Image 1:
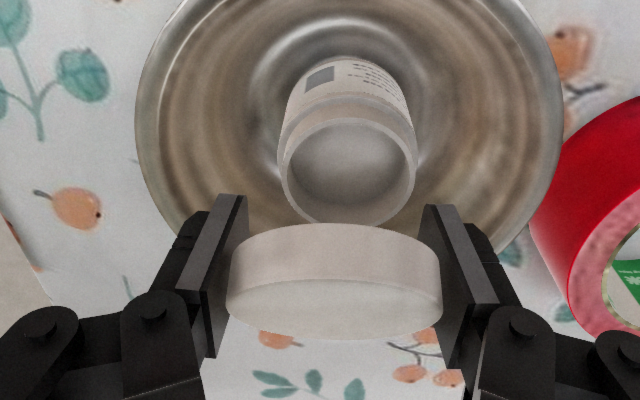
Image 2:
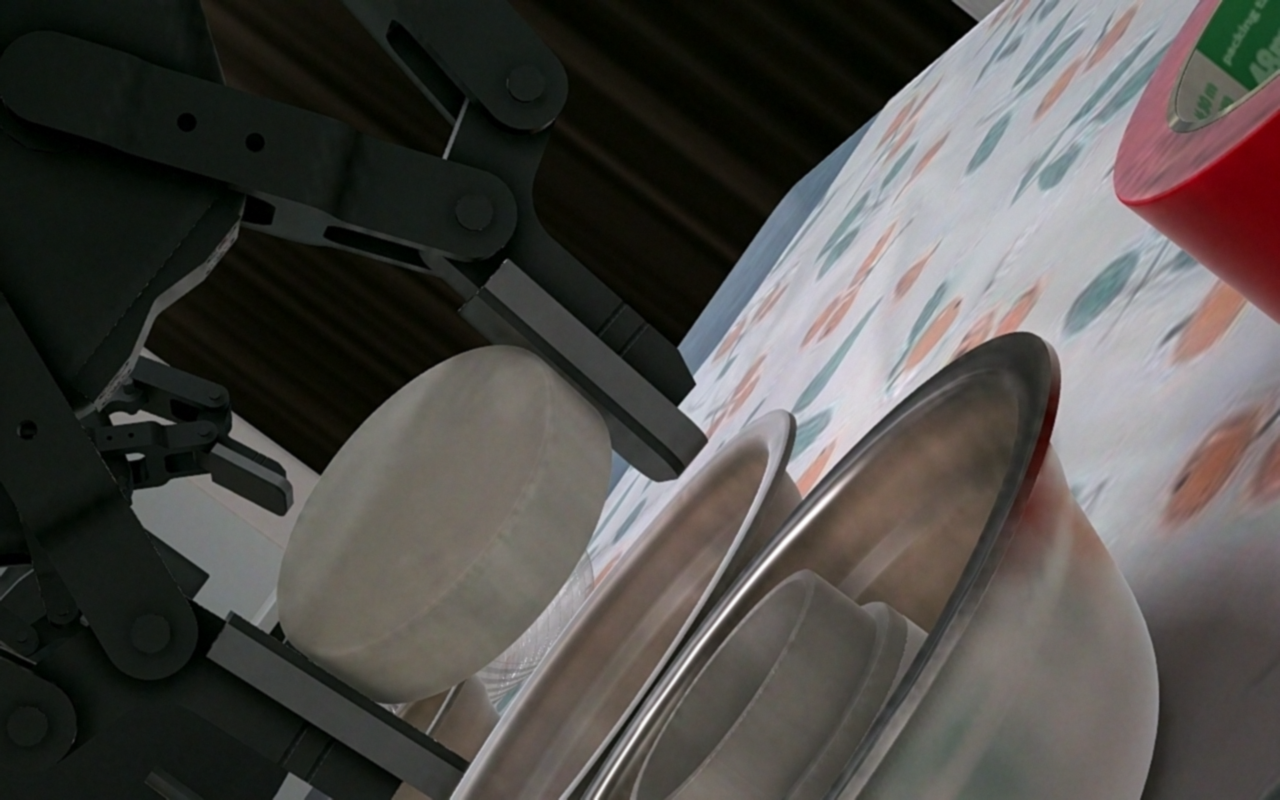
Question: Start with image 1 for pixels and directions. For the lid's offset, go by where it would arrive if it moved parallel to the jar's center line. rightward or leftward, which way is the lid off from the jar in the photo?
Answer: leftward

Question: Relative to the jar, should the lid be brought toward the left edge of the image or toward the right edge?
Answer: It should be brought toward the right edge.

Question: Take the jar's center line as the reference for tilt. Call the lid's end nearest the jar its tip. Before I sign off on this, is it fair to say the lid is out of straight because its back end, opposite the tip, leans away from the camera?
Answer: Yes

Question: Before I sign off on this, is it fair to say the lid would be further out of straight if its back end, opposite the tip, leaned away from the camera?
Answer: Yes
